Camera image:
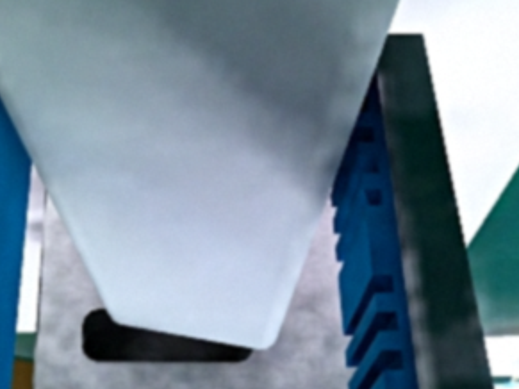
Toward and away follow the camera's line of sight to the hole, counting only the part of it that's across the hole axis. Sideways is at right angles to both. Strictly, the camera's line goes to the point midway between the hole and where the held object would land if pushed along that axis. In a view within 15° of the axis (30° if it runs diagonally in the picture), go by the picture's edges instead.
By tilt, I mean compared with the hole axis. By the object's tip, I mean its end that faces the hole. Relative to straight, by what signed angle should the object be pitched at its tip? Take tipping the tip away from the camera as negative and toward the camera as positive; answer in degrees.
+5°
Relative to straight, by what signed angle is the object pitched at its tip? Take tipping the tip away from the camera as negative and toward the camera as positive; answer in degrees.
-5°
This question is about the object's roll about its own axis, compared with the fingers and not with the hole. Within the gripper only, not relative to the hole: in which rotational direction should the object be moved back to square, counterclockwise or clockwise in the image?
Counterclockwise
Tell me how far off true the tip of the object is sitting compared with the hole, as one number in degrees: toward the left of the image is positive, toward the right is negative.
-7°
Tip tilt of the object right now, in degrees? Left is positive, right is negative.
-7°
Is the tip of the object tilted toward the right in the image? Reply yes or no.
yes
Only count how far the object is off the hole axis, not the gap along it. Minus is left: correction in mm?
-3.3 mm
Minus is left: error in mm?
3.3 mm
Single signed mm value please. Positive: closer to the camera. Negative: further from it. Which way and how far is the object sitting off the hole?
-5.2
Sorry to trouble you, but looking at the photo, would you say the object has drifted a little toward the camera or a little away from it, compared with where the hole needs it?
away
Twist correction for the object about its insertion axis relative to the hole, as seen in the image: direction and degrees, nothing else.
counterclockwise 12°
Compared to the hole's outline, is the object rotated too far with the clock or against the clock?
with
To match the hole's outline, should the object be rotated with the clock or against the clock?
against
